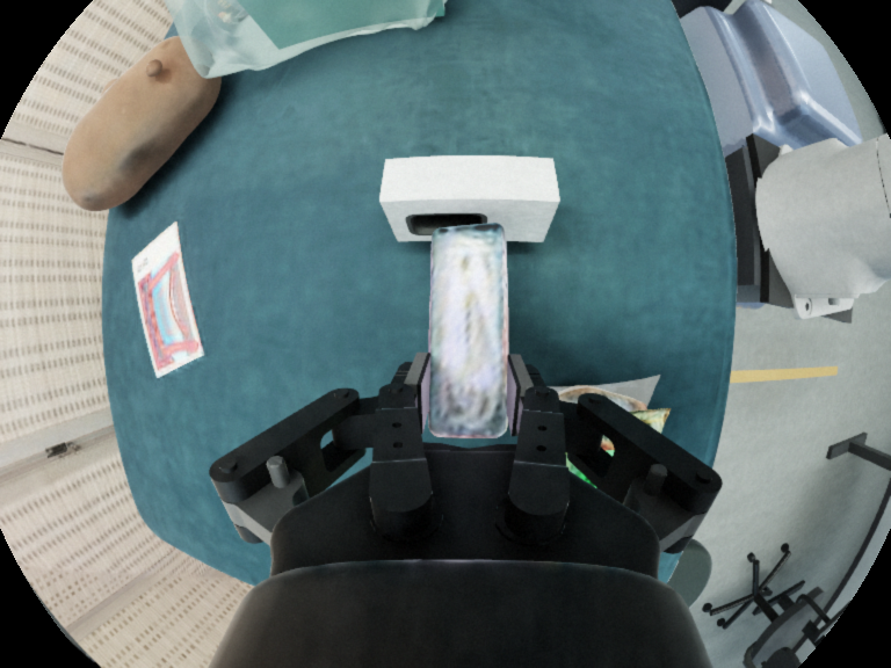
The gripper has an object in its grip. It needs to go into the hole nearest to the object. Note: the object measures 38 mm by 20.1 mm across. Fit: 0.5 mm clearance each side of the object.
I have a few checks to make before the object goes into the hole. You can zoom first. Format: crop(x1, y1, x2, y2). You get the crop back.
crop(280, 150, 660, 530)
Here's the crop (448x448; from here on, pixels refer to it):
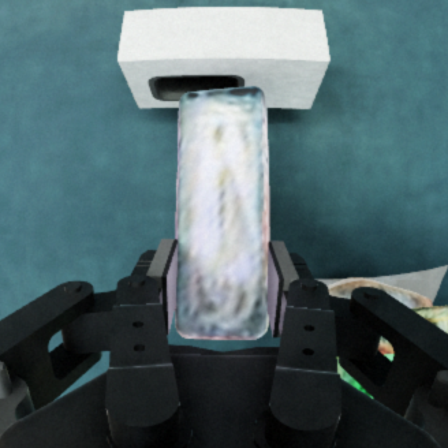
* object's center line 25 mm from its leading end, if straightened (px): (222, 146)
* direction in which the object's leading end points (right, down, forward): [0.02, -0.98, 0.22]

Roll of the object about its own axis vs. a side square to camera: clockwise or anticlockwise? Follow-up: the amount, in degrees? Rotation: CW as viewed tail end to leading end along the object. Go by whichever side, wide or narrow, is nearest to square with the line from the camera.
11° anticlockwise
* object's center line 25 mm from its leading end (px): (223, 146)

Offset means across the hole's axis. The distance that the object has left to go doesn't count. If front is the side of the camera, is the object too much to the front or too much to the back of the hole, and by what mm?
Too much to the front, 4.9 mm.

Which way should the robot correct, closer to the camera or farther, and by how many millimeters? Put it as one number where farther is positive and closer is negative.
+4.9 mm
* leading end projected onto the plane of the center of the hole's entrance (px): (223, 83)
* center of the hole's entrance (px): (196, 88)
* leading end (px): (223, 95)

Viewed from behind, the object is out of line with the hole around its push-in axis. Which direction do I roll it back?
Clockwise

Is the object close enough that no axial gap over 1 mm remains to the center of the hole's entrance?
no
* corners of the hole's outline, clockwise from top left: (151, 77), (239, 76), (238, 99), (159, 100)
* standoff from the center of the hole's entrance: 6.5 mm
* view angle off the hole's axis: 60°
